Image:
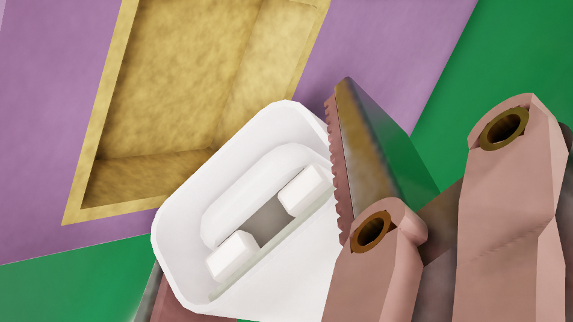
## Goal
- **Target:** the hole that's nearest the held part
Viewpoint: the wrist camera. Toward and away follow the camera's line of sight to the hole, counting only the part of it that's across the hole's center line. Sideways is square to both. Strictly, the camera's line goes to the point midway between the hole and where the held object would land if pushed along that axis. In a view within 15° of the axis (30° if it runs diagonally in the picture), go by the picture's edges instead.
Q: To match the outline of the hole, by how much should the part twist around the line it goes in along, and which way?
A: Anticlockwise, 22°.
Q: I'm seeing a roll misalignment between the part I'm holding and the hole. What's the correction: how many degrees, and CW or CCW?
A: 22° CCW
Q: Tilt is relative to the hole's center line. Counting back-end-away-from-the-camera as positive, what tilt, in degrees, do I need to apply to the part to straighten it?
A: 3 degrees
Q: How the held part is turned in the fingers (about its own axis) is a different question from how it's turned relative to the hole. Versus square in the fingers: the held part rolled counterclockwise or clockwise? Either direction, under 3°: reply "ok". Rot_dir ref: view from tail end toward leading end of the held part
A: Clockwise
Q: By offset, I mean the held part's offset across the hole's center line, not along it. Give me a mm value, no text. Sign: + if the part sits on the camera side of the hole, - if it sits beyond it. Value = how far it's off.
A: -23.9
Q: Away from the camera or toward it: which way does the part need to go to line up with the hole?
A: toward
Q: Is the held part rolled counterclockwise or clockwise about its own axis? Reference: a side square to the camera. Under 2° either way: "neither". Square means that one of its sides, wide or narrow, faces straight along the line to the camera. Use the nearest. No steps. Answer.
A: Counterclockwise
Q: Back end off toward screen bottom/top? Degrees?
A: Toward screen bottom, 16°
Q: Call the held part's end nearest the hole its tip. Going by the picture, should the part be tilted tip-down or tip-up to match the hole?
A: tip-down
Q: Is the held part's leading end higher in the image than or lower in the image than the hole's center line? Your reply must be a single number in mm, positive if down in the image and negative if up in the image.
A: 7.3
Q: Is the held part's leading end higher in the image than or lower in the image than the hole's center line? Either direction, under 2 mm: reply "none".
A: Lower
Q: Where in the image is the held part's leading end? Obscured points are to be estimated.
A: (267, 184)
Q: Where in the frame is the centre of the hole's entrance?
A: (209, 99)
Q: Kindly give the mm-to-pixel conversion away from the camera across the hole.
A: 3.0
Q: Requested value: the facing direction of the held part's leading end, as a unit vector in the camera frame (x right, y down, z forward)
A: [-0.49, -0.70, 0.52]
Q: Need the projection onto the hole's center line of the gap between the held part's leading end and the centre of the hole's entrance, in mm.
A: 10.2
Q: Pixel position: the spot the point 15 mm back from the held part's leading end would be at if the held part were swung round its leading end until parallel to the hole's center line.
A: (313, 220)
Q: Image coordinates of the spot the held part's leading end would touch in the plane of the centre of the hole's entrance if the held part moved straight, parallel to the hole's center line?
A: (239, 162)
